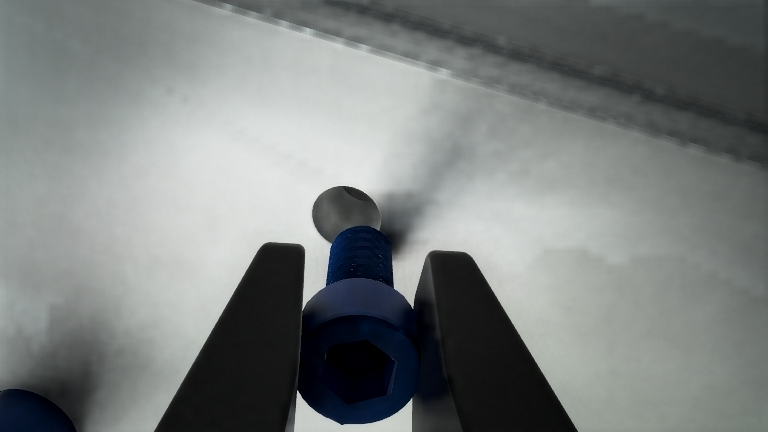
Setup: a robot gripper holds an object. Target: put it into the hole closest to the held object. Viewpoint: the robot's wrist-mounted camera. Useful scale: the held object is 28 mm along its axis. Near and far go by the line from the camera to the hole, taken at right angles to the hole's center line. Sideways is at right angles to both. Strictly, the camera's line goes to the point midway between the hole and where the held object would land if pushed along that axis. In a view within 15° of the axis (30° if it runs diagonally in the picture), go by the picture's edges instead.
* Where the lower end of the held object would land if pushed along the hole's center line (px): (362, 247)
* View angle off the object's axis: 24°
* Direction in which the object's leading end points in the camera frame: [-0.02, -0.36, 0.93]
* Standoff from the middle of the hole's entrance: 1.2 mm
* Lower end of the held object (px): (361, 252)
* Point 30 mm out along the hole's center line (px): (276, 363)
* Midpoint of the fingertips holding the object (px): (348, 275)
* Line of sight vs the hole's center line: 31°
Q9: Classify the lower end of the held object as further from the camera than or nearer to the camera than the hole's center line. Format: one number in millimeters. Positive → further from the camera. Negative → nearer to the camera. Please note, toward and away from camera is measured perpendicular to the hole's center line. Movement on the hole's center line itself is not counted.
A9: 3.2
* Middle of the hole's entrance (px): (346, 218)
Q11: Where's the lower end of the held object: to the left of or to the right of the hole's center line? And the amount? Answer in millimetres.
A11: 3.6 mm right
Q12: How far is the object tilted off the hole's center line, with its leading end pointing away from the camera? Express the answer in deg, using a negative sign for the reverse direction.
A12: 10
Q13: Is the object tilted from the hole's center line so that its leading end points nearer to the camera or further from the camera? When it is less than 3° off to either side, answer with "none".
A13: Further
